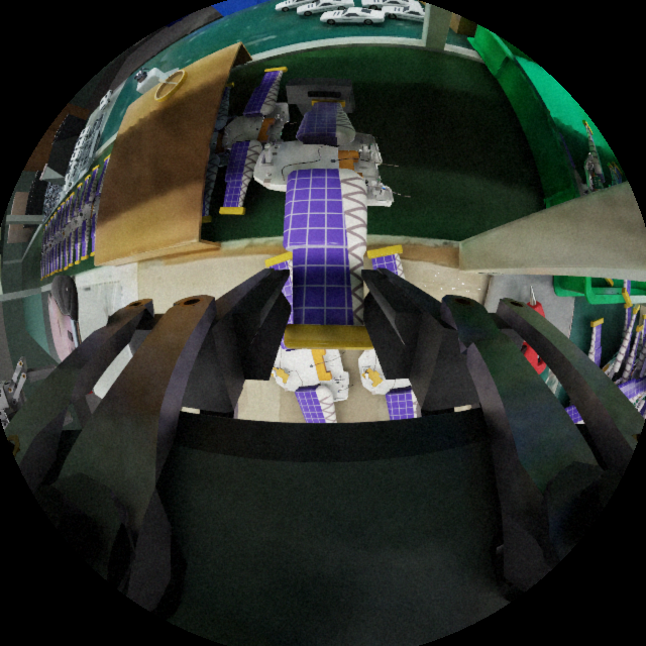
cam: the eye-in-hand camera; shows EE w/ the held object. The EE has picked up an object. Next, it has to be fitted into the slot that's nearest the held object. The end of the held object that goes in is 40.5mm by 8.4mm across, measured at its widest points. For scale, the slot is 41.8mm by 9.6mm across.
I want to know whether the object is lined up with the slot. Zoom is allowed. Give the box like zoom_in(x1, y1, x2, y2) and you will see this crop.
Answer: zoom_in(260, 60, 380, 180)
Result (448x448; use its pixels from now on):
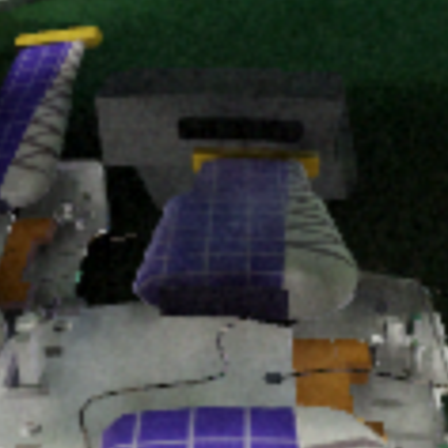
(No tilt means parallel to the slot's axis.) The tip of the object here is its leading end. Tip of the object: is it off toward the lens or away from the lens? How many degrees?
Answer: Away from the lens, 8°
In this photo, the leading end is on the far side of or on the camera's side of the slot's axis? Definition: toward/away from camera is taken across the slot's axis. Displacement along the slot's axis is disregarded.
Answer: far side
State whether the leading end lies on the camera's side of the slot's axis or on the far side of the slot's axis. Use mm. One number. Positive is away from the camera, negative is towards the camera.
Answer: +5.0
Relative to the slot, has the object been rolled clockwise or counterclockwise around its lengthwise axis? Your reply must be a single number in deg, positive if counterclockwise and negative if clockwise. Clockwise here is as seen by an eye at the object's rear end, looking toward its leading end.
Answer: -2
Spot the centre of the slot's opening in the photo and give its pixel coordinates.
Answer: (240, 129)
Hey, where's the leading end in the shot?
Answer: (255, 156)
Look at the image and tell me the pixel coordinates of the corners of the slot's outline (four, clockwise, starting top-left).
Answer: (176, 117), (304, 120), (302, 143), (177, 140)
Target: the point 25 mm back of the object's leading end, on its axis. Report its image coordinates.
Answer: (255, 177)
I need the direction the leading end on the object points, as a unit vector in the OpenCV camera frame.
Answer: [0.01, -0.95, 0.31]
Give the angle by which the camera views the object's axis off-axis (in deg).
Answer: 17
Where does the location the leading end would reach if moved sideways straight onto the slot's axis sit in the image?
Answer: (237, 141)
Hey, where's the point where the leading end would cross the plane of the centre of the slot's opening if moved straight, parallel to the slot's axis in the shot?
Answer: (257, 143)
